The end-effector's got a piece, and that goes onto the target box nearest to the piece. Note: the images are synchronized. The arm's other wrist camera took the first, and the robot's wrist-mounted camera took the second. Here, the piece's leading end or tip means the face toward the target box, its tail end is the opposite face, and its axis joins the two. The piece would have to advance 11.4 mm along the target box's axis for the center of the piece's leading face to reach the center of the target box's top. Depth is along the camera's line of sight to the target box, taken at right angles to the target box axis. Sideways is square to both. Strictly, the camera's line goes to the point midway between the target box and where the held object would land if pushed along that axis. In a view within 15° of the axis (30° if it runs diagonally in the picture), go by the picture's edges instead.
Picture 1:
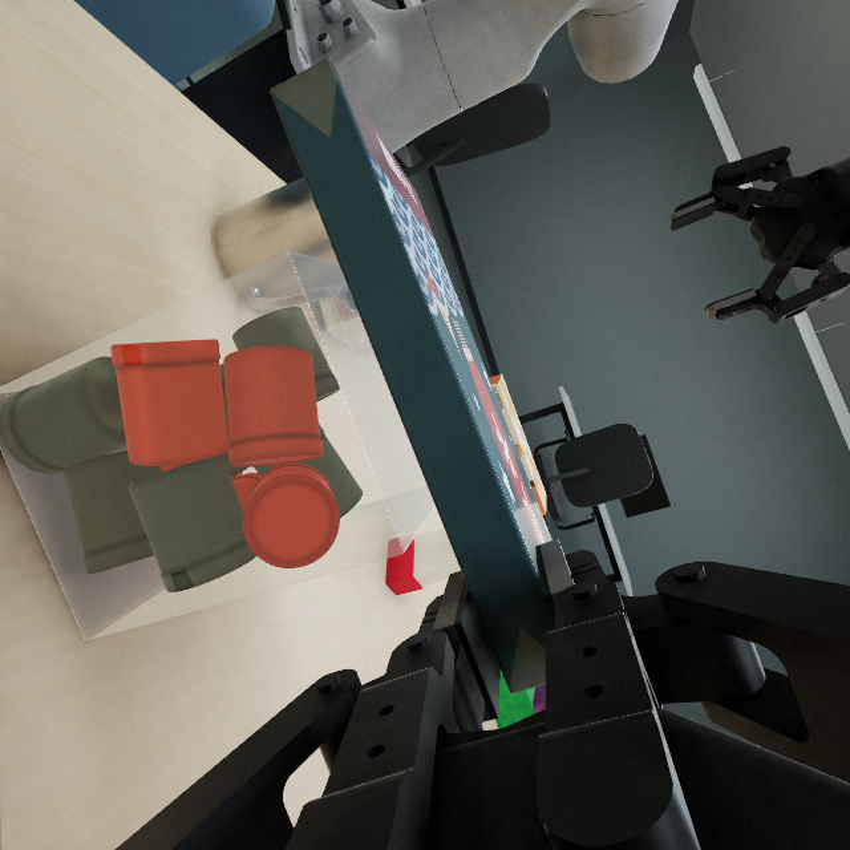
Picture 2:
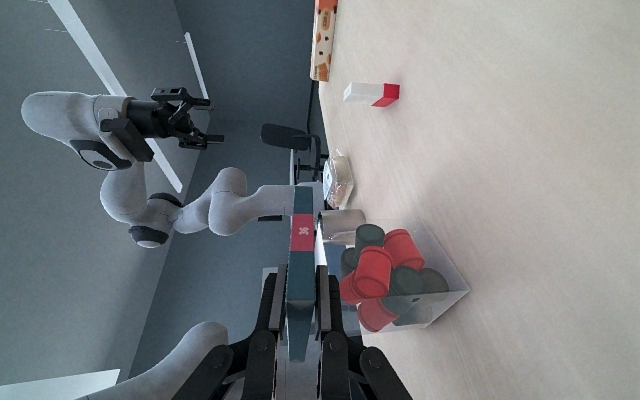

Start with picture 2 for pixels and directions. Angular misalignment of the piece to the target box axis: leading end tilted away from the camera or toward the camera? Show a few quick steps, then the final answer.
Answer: If it were straight, the piece would be seen about 83° from end-on
It's seen about 87° from end-on
Its tail end leans 87 - 83 = 4° away from the camera, so its leading end points toward the camera
Final answer: Toward

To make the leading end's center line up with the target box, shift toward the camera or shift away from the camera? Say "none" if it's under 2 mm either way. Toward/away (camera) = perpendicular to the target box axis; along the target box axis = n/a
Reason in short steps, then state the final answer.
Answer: Picture 2: leading end at (308, 280), target box at (319, 279)
Picture 1: leading end at (428, 390), target box at (393, 388)
Let g be the gap along the axis, d the offset away from picture 2's camera, and s the offset downward in picture 2
s ≈ 0.6 mm
In picture 2 it looks 10.3 mm out along the axis: 0.99 g + 0.17 d = 10.3
In picture 1 it looks 4.5 mm across the axis (down is positive): -0.88 d - 0.47 s = 4.5
Solving: g = 11.3 mm, d = -5.4 mm
Final answer: Away

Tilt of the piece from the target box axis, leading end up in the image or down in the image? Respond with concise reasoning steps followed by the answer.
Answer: Leading end at (308, 280)
10 mm back along its center line: (297, 280)
If it were straight, that would be at (297, 281)
The difference has a component of 0.7 px up in the image
At about 1.15 px/mm, that's 0.7 / 1.15 = 0.6 mm
Its tail end leans asin(0.6 / 10) = 3° that way, so its leading end points down in the image
Final answer: Down

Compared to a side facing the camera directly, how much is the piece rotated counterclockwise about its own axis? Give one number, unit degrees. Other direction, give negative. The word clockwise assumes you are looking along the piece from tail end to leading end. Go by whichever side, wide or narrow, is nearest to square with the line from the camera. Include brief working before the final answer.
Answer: Across its leading end, its midline runs from (308, 238) to (308, 340)
Square to the camera, that would run from (309, 229) to (307, 341)
So it's rolled about 27° counterclockwise
Final answer: +27

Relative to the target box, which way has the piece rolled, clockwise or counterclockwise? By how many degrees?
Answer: Clockwise, 2 degrees

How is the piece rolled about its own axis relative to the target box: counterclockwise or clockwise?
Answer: Clockwise
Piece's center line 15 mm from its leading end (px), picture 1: (472, 372)
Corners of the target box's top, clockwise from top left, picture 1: (285, 246), (385, 274), (459, 475), (404, 557)
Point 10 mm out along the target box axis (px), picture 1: (421, 377)
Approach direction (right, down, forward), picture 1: [-0.91, 0.31, 0.28]
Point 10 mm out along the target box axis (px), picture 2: (309, 279)
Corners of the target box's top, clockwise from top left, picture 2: (318, 219), (333, 301), (319, 341), (311, 266)
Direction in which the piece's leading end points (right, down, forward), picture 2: [0.99, 0.04, 0.09]
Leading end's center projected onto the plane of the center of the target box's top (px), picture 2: (320, 279)
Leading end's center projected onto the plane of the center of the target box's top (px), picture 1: (395, 402)

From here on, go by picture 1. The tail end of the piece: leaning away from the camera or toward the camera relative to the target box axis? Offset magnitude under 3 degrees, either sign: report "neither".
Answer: Away

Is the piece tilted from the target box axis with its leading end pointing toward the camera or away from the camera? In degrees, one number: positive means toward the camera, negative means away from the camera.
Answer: +5
